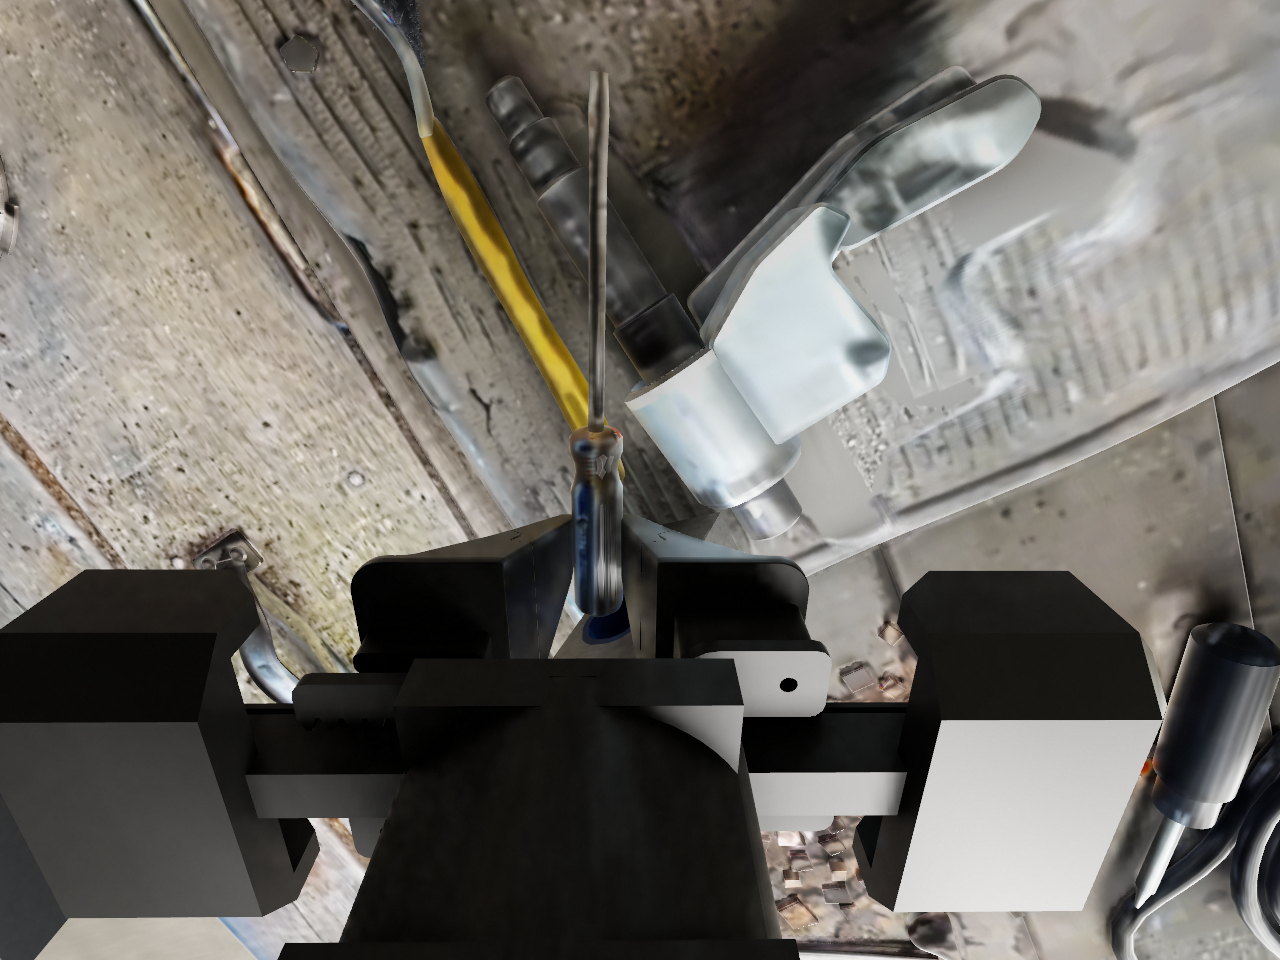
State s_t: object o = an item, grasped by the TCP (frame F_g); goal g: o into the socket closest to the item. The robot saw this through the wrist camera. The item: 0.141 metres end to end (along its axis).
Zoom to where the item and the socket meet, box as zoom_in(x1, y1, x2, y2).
zoom_in(390, 410, 640, 660)
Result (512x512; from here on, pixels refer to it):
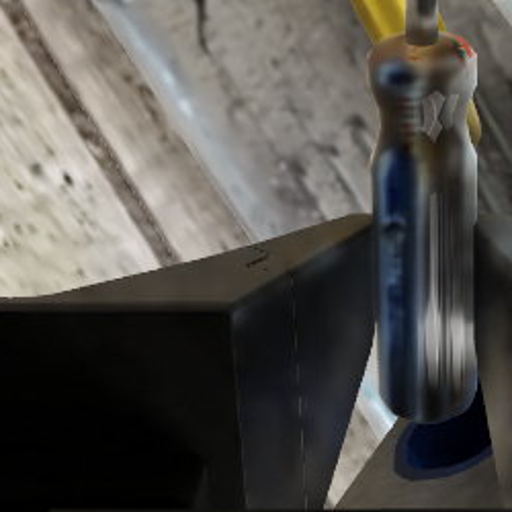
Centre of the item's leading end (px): [427, 408]
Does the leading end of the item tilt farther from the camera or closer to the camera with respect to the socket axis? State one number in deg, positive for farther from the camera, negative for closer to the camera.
+11
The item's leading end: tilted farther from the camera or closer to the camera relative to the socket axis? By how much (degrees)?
Farther, 11°
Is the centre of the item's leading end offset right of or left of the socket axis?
Left
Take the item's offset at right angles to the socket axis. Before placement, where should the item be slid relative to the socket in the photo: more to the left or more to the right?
It should be slid more to the right.
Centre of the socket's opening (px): [464, 423]
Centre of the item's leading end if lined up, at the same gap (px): [448, 397]
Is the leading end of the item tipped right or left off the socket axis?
Left
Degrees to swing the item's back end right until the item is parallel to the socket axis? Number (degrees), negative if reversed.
-25
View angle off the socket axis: 63°
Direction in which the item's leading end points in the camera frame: [-0.02, 0.93, 0.38]
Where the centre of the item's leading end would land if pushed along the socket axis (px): [442, 434]
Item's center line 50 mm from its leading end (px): [425, 89]
